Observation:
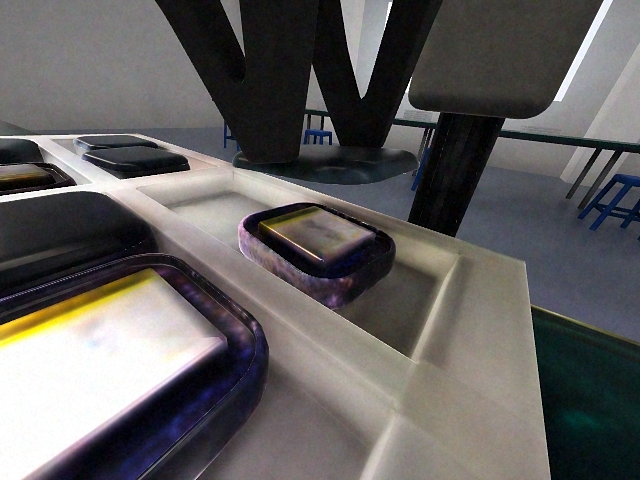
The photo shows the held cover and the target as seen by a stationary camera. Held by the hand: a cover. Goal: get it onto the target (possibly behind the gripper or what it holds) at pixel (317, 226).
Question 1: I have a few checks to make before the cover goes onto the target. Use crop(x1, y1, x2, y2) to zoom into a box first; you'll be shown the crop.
crop(190, 30, 460, 300)
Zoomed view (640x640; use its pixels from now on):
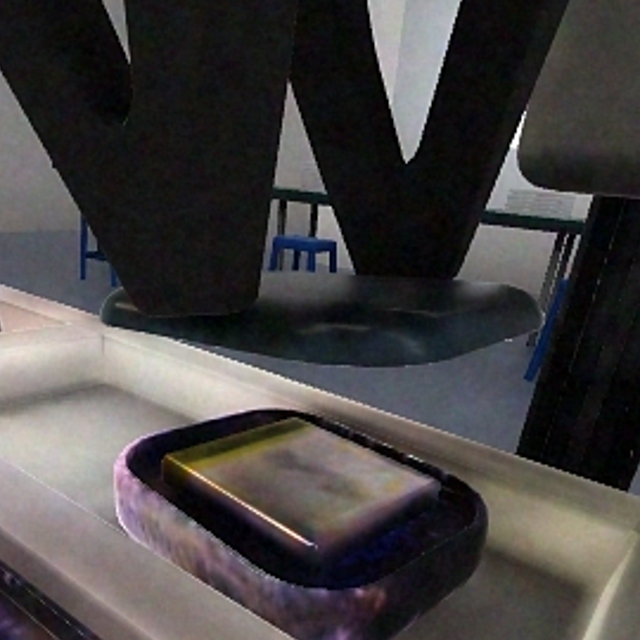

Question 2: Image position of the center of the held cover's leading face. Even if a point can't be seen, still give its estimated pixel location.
x=316, y=320

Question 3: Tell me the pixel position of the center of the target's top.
x=302, y=464

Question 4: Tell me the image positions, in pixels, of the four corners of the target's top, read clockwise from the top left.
x=156, y=452, x=295, y=411, x=446, y=476, x=314, y=549

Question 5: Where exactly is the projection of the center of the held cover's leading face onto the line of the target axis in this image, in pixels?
x=315, y=320

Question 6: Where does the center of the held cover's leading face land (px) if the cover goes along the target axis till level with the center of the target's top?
x=303, y=464

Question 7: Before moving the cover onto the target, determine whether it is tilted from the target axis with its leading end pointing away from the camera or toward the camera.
Toward

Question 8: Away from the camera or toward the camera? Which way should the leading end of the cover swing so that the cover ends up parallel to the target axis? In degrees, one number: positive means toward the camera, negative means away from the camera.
-4

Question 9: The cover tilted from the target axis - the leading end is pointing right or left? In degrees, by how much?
Right, 5 deg

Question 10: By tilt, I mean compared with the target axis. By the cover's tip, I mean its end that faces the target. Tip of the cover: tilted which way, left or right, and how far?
5° to the right

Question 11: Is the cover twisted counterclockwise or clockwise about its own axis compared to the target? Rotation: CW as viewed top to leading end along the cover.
Counterclockwise

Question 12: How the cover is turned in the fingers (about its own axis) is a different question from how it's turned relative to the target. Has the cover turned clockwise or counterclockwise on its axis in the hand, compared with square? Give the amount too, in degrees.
Clockwise, 1 deg
